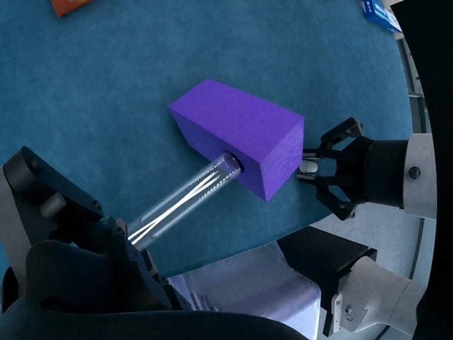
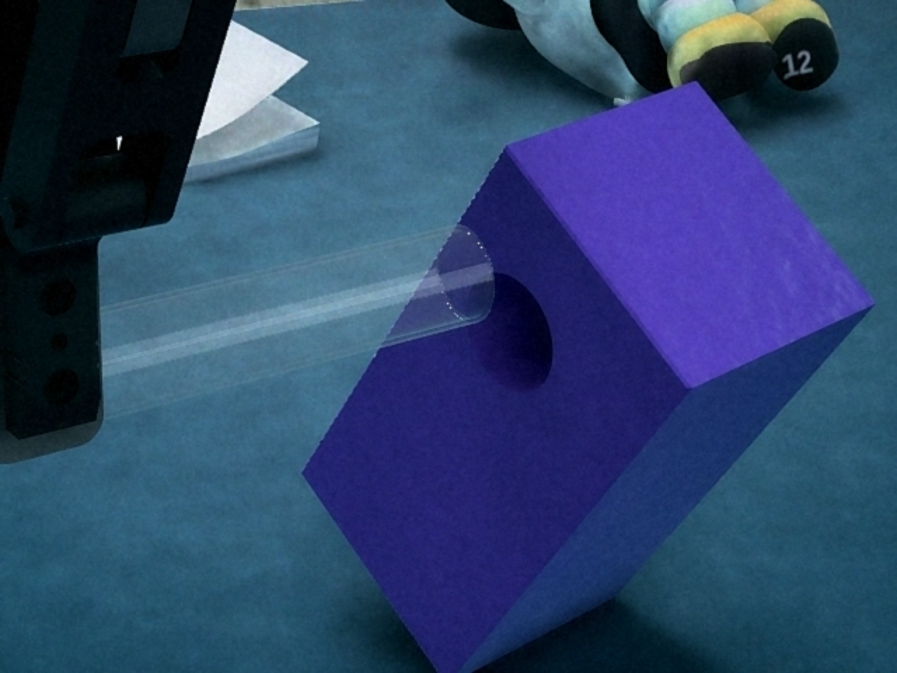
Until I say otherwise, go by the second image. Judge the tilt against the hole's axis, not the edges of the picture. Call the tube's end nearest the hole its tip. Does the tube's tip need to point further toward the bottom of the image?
No

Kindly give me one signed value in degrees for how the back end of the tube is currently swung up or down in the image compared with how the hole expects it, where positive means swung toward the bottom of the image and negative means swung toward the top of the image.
-6°

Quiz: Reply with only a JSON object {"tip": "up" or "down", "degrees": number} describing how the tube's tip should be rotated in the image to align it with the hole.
{"tip": "up", "degrees": 6}

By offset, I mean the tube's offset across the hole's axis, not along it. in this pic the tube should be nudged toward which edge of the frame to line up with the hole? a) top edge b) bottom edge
b

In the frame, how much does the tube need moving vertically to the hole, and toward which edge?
14 mm, toward the bottom edge

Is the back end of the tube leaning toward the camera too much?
No

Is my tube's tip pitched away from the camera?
No.

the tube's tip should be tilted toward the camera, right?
no
